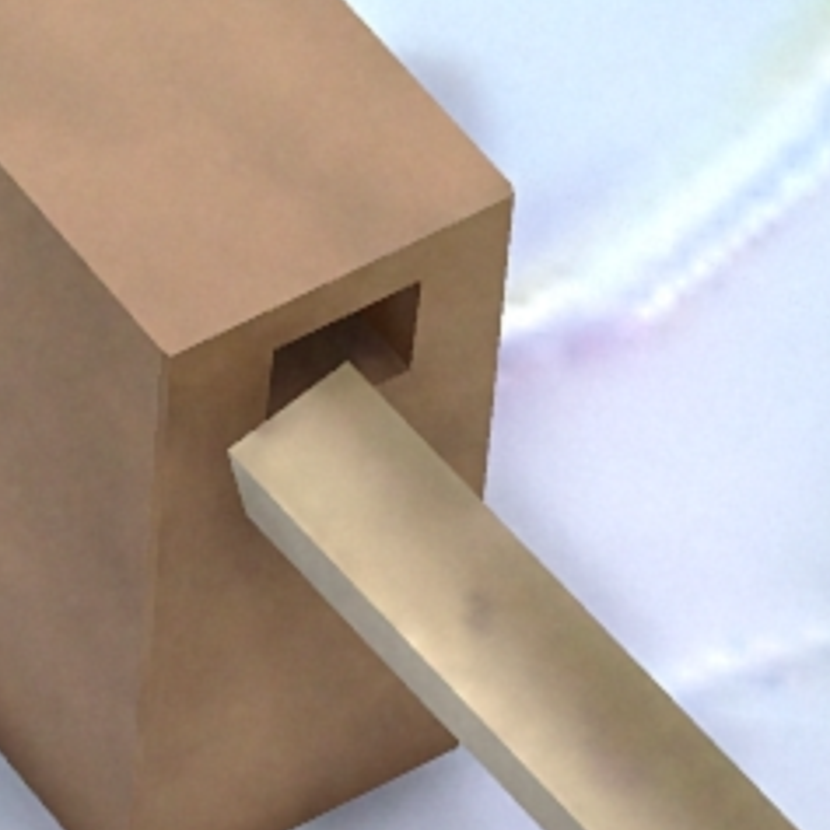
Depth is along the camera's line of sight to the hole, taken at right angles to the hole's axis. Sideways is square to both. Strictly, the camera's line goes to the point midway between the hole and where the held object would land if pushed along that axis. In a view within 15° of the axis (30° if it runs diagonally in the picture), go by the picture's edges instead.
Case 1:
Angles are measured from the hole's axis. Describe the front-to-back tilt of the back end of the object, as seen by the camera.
Leaning toward the camera

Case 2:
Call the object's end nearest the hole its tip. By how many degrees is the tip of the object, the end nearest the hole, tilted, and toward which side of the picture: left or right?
2° to the left

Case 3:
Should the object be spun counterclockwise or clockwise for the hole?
Clockwise

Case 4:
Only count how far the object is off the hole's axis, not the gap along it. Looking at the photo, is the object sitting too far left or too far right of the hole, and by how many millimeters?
Too far left, 4.8 mm

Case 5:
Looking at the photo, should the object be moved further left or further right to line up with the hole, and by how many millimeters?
Further right, 4.8 mm

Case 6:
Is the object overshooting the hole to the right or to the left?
left

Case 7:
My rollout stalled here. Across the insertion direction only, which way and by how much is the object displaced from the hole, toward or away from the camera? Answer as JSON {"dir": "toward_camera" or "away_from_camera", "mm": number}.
{"dir": "toward_camera", "mm": 2.5}

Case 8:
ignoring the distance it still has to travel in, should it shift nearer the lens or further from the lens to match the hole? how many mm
further from the lens, 2.5 mm

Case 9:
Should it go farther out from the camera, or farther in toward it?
Farther out from the camera, 2.5 mm.
